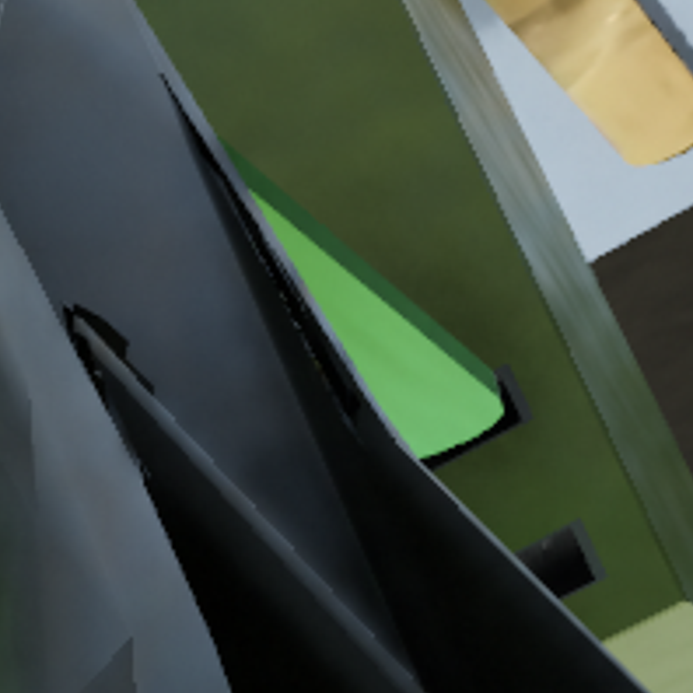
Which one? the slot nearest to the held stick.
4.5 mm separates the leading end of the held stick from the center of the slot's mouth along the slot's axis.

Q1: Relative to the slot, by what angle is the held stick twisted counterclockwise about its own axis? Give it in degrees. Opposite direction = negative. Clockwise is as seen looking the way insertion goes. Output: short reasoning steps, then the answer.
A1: Across its leading end, its midline runs from [365, 463] to [500, 416]
Matched to the slot, that would run from [369, 474] to [497, 405]
So it's rolled about 10° clockwise
So: -10
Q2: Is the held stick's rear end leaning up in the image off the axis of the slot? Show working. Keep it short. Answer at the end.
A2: Leading end at [432, 440]
10 mm back along its center line: [367, 388]
If it were straight, that would be at [370, 400]
The difference has a component of 12.0 px up in the image
At about 17.0 px/mm, that's 12.0 / 17.0 = 0.7 mm
Its rear end leans asin(0.7 / 10) = 4° that way, so its leading end points down in the image
So: Yes
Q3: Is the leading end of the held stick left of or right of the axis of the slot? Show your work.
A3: Leading end at [432, 440], slot at [414, 447]
Gap along the axis ≈ 4.5 mm
Pushed straight in, it lands at [458, 456]
Its miss has a component of 43.1 px right
Scale that way ≈ 15.3 px/mm
Offset = 43.1 / 15.3 = 2.8 mm
So: Right
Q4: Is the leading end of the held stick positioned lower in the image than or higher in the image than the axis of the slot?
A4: Lower
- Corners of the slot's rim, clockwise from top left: [311, 473], [498, 370], [522, 421], [332, 523]
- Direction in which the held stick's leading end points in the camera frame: [0.44, 0.32, 0.84]
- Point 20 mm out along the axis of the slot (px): [285, 367]
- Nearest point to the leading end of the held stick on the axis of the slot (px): [388, 431]
